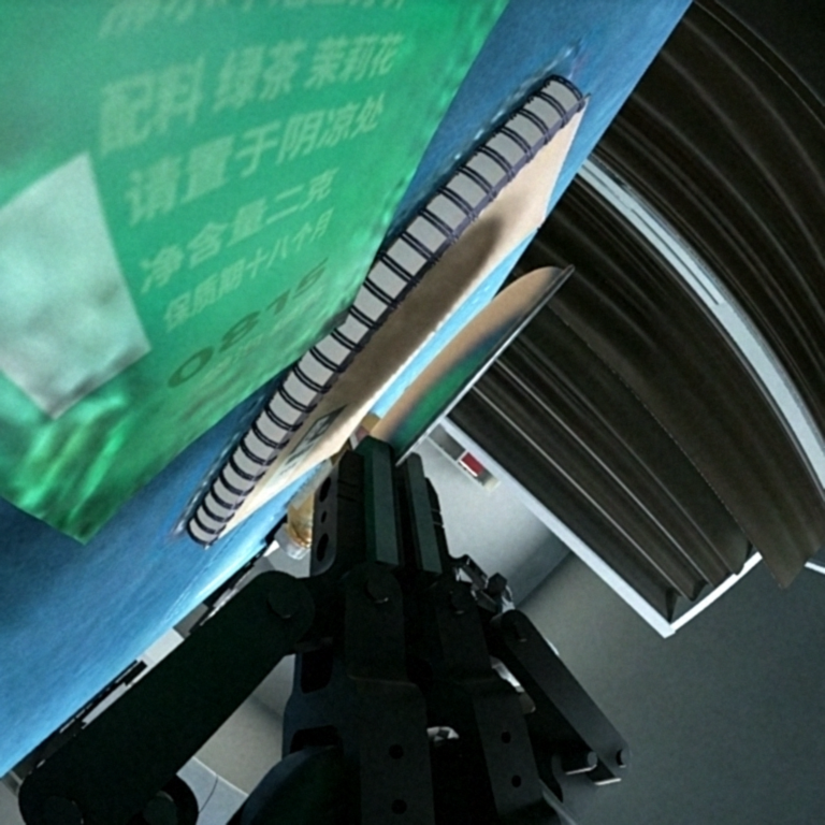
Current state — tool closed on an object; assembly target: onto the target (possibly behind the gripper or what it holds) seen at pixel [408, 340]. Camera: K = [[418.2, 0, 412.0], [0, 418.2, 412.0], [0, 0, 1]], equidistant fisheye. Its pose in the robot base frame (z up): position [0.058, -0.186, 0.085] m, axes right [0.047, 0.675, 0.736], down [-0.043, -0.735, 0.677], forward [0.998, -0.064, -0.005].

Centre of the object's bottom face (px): (429, 381)
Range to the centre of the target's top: 18.3 cm
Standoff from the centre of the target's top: 19.4 mm
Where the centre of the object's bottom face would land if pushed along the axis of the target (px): (394, 349)
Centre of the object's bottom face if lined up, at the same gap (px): (441, 370)
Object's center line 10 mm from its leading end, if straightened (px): (448, 398)

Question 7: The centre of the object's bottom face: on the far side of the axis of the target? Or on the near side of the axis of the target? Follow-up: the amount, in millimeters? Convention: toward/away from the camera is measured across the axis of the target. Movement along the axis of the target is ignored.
Can't tell exactly from this view: probably between 25.0 mm to the near side and 9.0 mm to the near side. A closer look or another angle would help.

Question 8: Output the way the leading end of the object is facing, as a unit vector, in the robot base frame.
[0.06, -0.01, -1.00]

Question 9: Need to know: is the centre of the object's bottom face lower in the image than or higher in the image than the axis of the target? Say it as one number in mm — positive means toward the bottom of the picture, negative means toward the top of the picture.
6.5

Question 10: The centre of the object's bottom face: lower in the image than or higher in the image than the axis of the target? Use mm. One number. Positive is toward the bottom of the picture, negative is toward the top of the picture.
6.5

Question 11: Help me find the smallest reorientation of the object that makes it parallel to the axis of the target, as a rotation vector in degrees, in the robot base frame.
[1, 3, 0]

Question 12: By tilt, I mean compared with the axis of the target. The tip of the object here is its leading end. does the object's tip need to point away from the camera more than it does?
no

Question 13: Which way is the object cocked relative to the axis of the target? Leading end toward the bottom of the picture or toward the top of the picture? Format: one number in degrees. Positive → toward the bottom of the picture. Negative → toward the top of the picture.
1

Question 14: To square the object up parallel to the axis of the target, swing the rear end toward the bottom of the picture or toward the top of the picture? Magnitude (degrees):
1° down

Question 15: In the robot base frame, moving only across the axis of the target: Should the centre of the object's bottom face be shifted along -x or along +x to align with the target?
+x
